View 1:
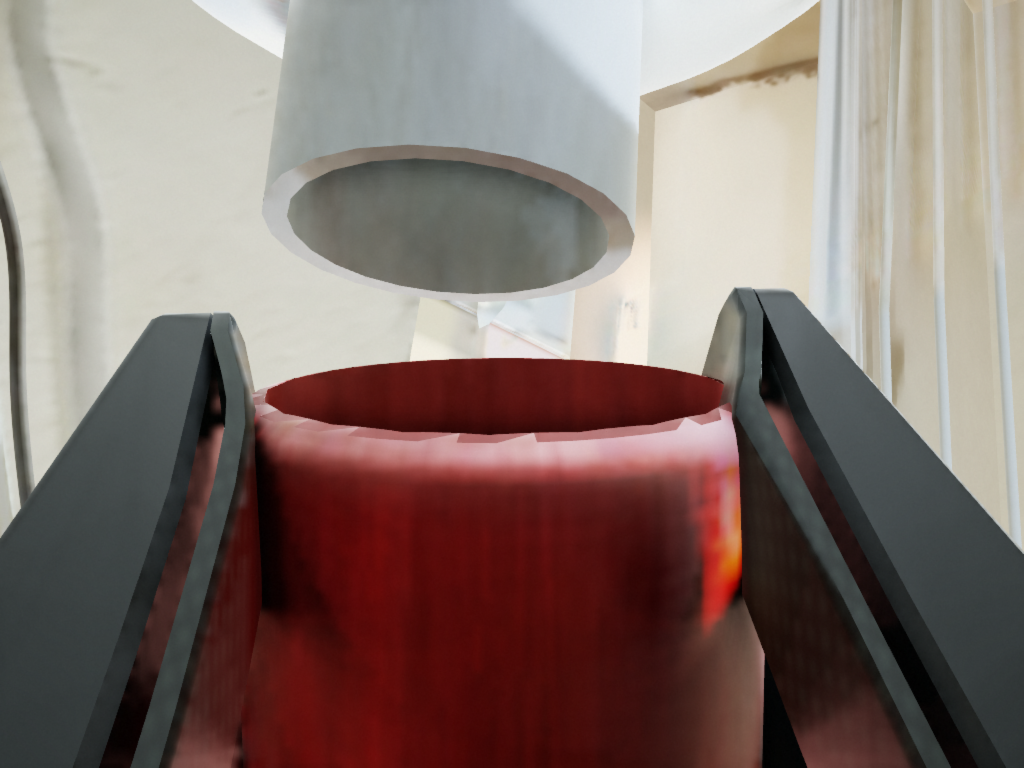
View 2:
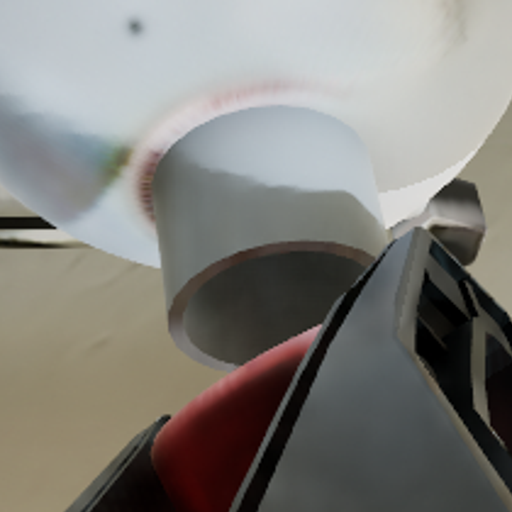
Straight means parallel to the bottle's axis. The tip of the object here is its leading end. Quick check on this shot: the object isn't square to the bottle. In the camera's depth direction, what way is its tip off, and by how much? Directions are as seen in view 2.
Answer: Toward the camera, 19°

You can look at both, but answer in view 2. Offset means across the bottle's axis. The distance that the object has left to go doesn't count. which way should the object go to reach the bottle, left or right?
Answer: right

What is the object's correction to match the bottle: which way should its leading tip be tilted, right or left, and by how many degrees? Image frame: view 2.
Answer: Right, 19 degrees

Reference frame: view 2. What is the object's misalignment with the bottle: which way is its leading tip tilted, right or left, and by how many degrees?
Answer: Left, 19 degrees

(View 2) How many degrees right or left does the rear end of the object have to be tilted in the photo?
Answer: 19° left.

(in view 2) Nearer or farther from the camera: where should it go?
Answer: farther

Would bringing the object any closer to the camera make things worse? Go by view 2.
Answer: Yes
